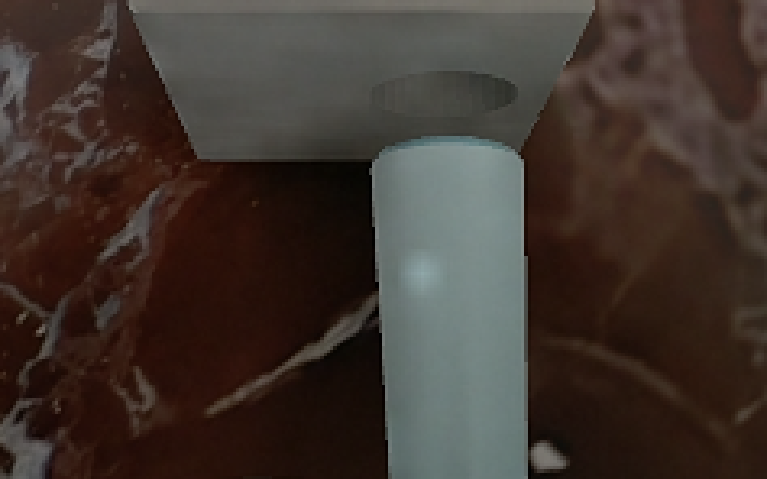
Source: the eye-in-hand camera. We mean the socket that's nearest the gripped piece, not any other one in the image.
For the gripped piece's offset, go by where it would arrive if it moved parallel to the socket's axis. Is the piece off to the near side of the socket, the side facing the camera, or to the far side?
near
